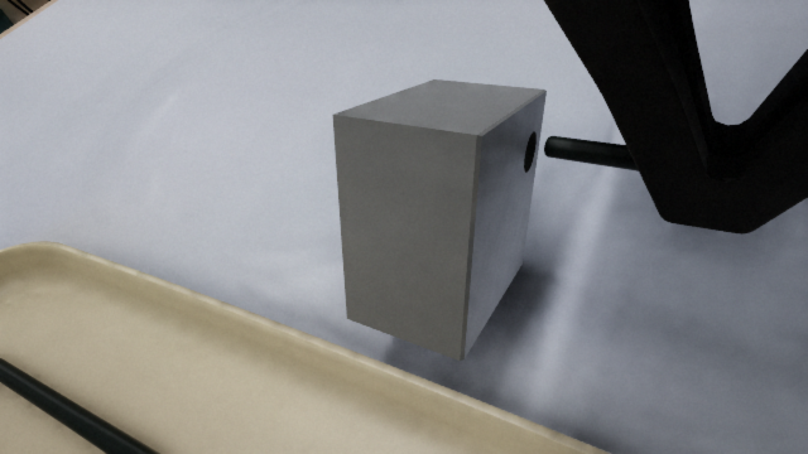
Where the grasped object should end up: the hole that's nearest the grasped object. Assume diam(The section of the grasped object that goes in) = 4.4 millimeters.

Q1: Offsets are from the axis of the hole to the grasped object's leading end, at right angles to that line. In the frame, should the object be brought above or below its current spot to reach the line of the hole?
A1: Below
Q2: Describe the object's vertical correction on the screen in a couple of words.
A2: Move it down
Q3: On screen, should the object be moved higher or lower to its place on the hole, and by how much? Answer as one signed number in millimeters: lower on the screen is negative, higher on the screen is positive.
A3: -1.7 mm
